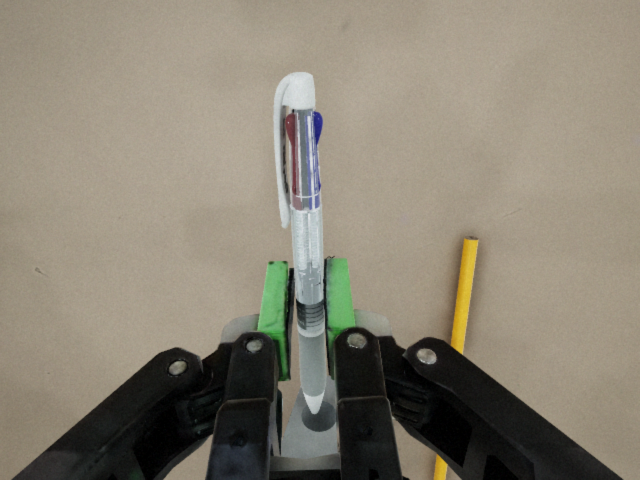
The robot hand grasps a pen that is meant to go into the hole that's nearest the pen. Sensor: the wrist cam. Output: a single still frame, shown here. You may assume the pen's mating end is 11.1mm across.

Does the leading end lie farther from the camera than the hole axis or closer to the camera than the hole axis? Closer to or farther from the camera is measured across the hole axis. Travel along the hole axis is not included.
Farther
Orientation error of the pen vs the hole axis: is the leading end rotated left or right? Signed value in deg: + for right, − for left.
+1
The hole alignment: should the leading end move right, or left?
Right
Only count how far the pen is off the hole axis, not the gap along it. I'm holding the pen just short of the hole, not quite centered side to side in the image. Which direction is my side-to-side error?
Leftward.
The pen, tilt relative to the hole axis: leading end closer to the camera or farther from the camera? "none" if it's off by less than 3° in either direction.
none
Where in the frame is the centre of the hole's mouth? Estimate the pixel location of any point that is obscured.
x=319, y=415
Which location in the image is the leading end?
x=314, y=411
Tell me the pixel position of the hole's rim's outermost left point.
x=301, y=416
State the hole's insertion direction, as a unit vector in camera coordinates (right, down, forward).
[0.00, 0.85, 0.52]
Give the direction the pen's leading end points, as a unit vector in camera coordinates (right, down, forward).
[0.02, 0.85, 0.52]
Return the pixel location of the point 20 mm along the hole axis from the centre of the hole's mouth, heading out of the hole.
x=319, y=385
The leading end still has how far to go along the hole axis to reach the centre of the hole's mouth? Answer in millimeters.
1.0 mm
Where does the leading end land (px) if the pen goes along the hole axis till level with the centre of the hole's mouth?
x=314, y=412
